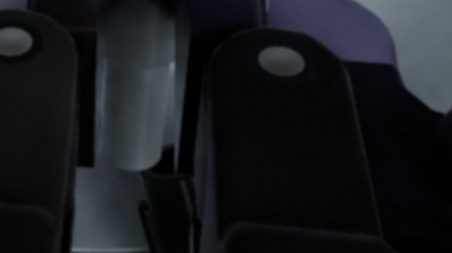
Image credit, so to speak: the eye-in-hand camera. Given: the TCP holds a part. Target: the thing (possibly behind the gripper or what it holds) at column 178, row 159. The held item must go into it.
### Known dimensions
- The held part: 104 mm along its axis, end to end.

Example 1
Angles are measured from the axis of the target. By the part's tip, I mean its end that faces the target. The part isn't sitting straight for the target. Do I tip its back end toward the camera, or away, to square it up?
Away
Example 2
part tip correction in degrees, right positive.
16
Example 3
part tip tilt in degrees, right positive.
-16
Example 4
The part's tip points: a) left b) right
a
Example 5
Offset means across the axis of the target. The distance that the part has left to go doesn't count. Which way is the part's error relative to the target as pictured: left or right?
Left
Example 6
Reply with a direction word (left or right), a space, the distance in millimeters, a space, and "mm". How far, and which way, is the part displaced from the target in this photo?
left 6 mm
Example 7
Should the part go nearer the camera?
No
